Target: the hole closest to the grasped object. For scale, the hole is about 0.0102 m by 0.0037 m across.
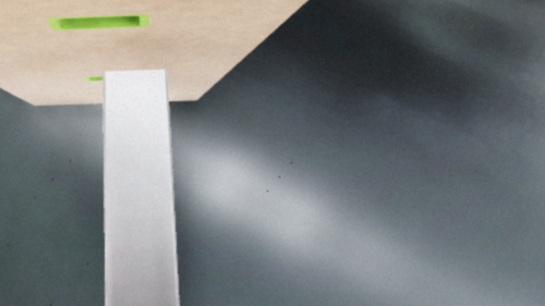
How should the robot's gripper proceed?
Swing the grasped object's back end 5° toward the viewer, pivoting on its leading end. Roll it 2° clockwise, as seen from its back end. Shift the grasped object 4.4 mm to the left and 3.7 mm toward the viewer. Then guide it straight in.
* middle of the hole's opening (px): (99, 22)
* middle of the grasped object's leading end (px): (135, 71)
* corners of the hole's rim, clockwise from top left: (55, 19), (140, 15), (139, 26), (61, 29)
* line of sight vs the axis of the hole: 70°
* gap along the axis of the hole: 5.5 mm
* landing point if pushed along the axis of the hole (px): (133, 31)
